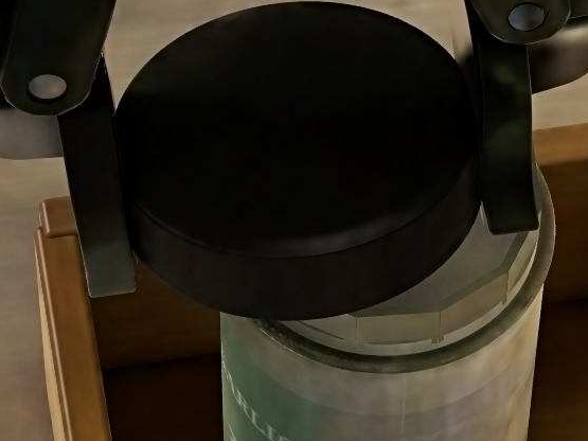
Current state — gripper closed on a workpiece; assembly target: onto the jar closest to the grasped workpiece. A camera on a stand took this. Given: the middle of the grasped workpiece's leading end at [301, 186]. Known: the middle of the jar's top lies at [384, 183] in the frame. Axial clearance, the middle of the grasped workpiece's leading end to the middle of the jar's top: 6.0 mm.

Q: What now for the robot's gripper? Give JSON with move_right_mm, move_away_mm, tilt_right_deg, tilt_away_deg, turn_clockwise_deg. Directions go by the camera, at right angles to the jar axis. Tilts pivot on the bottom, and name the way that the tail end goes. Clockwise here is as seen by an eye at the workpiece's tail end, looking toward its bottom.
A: {"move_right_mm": 11.4, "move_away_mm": 4.9, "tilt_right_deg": 5, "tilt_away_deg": -11, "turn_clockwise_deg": 0}
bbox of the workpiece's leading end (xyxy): [119, 61, 483, 321]
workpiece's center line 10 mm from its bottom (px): [295, 134]
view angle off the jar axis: 34°
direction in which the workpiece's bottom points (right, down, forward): [0.04, 0.72, 0.69]
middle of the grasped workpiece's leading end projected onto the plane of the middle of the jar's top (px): [301, 210]
